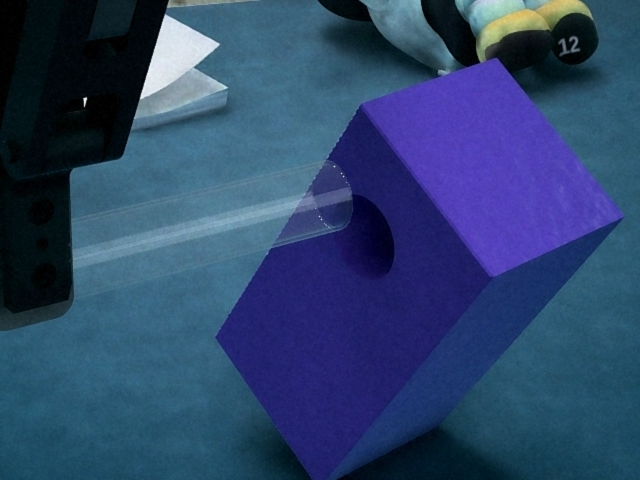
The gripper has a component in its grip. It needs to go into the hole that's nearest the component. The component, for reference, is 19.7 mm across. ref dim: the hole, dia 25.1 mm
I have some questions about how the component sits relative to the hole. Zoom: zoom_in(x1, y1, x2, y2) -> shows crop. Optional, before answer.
zoom_in(120, 0, 510, 390)
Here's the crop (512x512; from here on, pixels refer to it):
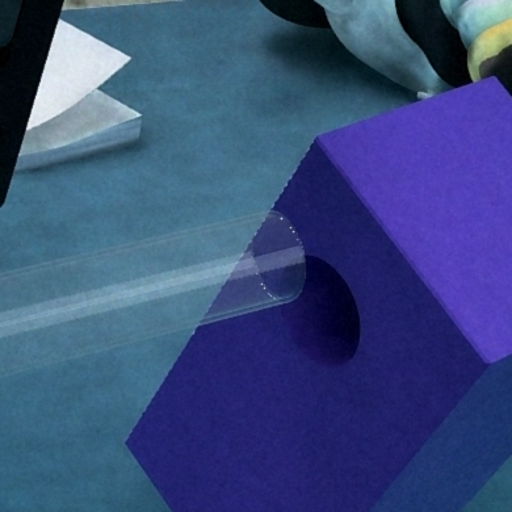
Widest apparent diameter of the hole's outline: 118 px
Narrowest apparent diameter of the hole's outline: 73 px
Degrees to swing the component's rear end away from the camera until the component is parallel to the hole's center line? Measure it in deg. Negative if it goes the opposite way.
-4.4
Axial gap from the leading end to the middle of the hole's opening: 7.1 mm
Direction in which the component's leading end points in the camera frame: [0.81, -0.22, 0.54]
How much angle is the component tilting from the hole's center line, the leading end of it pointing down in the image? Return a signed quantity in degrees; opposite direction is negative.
+5.9
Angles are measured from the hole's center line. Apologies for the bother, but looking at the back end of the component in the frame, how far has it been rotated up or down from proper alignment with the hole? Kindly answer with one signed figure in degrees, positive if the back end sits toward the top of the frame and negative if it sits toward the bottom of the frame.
+5.9°
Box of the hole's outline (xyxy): [278, 255, 360, 367]
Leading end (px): (278, 256)
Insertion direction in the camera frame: [0.74, -0.30, 0.61]
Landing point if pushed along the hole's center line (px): (303, 246)
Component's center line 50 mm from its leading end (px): (72, 307)
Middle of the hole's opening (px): (318, 311)
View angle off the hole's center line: 51.3°
